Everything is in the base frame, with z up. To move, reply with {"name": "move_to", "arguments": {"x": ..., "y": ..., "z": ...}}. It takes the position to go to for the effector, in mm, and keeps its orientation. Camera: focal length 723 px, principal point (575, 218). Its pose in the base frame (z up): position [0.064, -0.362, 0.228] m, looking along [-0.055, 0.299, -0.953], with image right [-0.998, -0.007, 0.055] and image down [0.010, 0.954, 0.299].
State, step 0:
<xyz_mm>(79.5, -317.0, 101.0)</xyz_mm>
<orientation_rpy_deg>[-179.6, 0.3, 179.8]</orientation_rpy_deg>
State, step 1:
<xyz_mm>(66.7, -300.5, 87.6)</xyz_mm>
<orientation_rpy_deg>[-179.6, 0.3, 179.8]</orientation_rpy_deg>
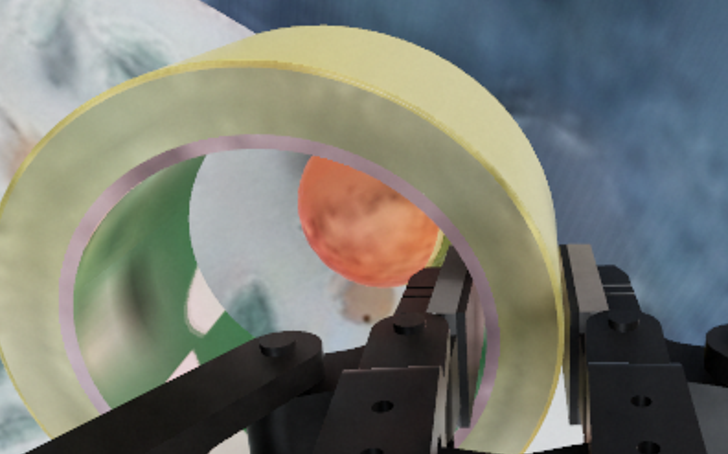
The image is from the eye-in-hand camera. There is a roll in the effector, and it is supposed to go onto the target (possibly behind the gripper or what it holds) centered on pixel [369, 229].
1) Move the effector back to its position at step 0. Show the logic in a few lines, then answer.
Now at (66.7, -300.5, 87.6)
Move by (12.8, -16.5, 13.4)
x: 66.7 + 12.8 = 79.5
y: -300.5 - 16.5 = -317.0
z: 87.6 + 13.4 = 101.0
Final answer: {"name": "move_to", "arguments": {"x": 79.5, "y": -317.0, "z": 101.0}}
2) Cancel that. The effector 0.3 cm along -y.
{"name": "move_to", "arguments": {"x": 66.7, "y": -303.5, "z": 87.6}}
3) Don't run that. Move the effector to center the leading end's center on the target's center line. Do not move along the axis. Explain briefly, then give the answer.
Now at (66.7, -300.5, 87.6)
Move by (-3.5, 0.0, 0.0)
x: 66.7 - 3.5 = 63.2
y: -300.5 + 0.0 = -300.5
z: 87.6 + 0.0 = 87.6
Final answer: {"name": "move_to", "arguments": {"x": 63.2, "y": -300.5, "z": 87.6}}
